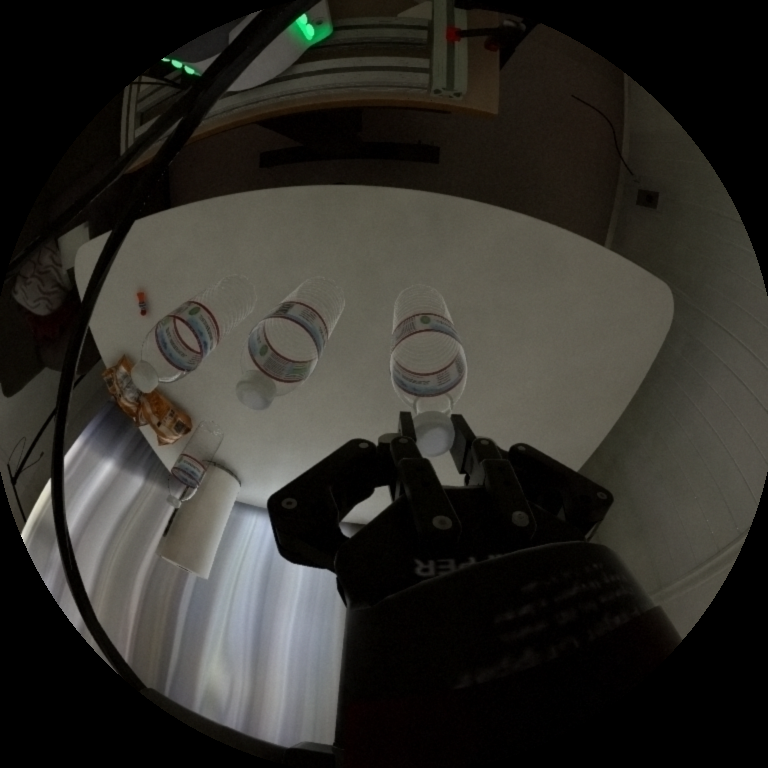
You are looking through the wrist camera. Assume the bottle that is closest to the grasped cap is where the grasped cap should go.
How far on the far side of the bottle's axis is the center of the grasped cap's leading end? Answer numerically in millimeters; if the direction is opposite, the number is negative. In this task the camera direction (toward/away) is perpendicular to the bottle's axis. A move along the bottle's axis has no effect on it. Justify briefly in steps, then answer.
Leading end at (430, 429), bottle at (434, 416)
Gap along the axis ≈ 10.8 mm
Pushed straight on, it lands at (429, 417)
Its miss has a component of 0.8 px away from the camera
Scale that way ≈ 1.09 px/mm
Offset = 0.8 / 1.09 = 0.7 mm
So: 0.7

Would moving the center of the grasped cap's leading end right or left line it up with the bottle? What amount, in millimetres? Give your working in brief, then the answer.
Leading end at (430, 429), bottle at (434, 416)
Gap along the axis ≈ 10.8 mm
Pushed straight on, it lands at (429, 417)
Its miss has a component of 5.7 px left
Scale that way ≈ 1.54 px/mm
Offset = 5.7 / 1.54 = 3.7 mm
So: Right, 3.7 mm

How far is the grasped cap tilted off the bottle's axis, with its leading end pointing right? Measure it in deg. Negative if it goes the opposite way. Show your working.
Leading end at (430, 429)
10 mm back along its center line: (432, 439)
If it were straight, that would be at (431, 442)
The difference has a component of 1.1 px right
At about 1.68 px/mm, that's 1.1 / 1.68 = 0.7 mm
Its tail end leans asin(0.7 / 10) = 4° that way, so its leading end points left
So: -4

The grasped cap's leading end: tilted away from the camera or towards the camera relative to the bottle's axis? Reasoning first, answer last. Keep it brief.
If it were straight, the grasped cap would be seen about 48° from end-on
It's seen about 36° from end-on
Its tail end leans 48 - 36 = 12° towards the camera, so its leading end points away from the camera
So: Away

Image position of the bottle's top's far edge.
(435, 427)

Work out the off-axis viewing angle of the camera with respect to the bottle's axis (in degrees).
45°

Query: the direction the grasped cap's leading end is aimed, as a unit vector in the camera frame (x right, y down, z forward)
[0.03, -0.43, 0.90]

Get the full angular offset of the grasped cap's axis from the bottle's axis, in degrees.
12°
